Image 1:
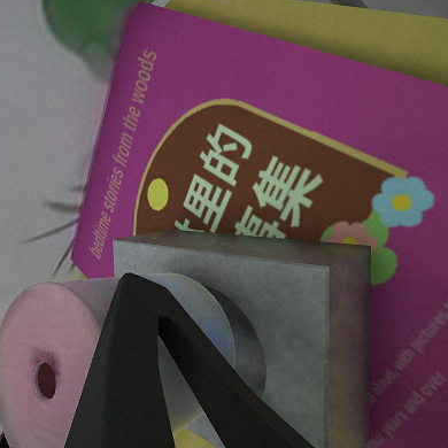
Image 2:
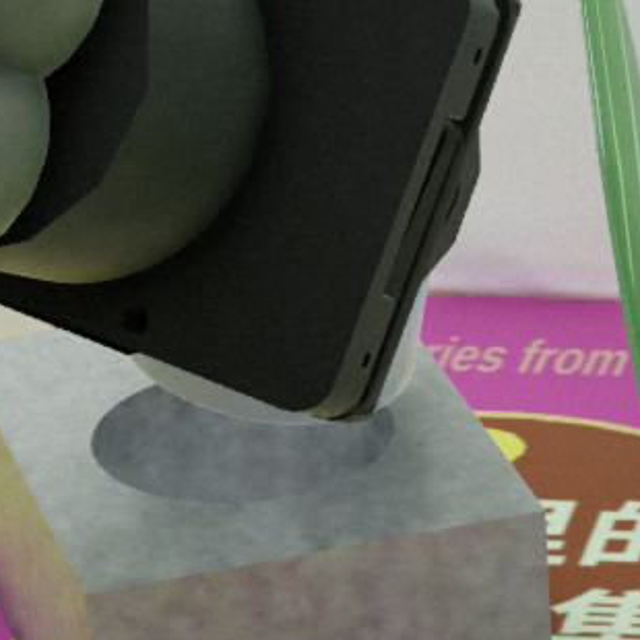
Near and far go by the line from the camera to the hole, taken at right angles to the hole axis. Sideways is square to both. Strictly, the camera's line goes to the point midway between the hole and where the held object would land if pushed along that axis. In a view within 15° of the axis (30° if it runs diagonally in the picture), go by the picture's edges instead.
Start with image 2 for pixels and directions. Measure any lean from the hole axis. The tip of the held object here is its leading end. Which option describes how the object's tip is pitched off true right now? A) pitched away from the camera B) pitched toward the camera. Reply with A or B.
A
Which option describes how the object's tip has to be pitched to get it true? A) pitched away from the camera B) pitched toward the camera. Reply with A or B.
B
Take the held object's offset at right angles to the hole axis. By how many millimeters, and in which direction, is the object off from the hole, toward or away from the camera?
5.9 mm away from the camera
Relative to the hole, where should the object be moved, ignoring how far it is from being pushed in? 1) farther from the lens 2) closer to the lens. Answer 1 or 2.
2
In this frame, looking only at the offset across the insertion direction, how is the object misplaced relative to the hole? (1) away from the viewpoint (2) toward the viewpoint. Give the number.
1
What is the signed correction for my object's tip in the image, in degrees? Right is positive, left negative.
12°
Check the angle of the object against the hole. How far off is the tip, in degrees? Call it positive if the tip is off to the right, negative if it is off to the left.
-12°
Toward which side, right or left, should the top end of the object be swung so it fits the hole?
left
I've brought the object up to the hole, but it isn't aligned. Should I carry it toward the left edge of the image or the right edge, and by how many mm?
The left edge, 4.5 mm
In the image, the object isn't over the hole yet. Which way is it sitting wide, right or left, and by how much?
Right, 4.5 mm
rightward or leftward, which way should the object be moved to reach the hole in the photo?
leftward
